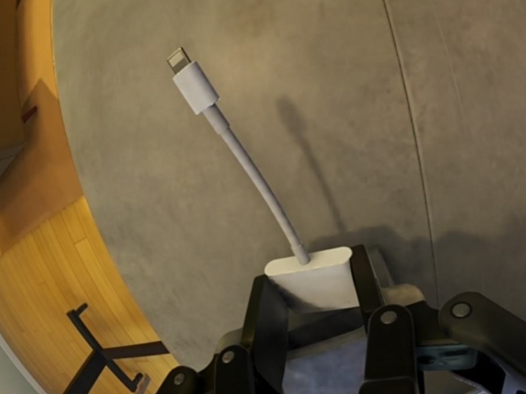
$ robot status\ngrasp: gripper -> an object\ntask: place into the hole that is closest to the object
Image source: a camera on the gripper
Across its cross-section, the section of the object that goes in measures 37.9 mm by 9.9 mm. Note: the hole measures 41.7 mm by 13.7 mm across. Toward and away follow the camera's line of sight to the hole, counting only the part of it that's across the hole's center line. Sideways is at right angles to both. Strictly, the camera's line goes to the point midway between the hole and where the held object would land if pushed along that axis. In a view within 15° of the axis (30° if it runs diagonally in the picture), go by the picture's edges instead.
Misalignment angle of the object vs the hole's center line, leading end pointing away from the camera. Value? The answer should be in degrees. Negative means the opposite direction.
+15
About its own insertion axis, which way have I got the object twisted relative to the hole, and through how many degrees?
Clockwise, through 11 degrees.
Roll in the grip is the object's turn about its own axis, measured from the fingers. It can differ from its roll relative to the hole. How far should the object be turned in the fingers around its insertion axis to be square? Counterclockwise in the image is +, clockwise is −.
11°
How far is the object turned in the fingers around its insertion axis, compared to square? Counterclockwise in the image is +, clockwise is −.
-11°
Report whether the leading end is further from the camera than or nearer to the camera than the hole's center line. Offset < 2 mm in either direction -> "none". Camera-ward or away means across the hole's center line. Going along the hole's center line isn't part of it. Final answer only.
further
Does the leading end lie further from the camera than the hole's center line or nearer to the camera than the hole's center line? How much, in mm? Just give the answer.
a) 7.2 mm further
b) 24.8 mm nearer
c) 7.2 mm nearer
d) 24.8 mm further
a
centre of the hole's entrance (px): (321, 330)
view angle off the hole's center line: 53 degrees
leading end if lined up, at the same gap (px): (316, 322)
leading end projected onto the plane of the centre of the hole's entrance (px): (334, 311)
